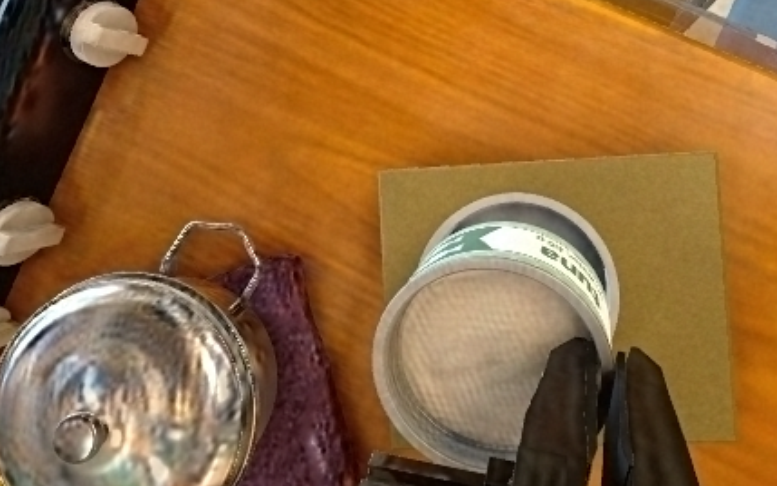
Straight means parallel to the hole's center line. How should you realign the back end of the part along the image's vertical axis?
Tilt it up
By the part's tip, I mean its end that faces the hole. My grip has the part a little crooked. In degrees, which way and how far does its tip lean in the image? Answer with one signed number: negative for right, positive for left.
-3°
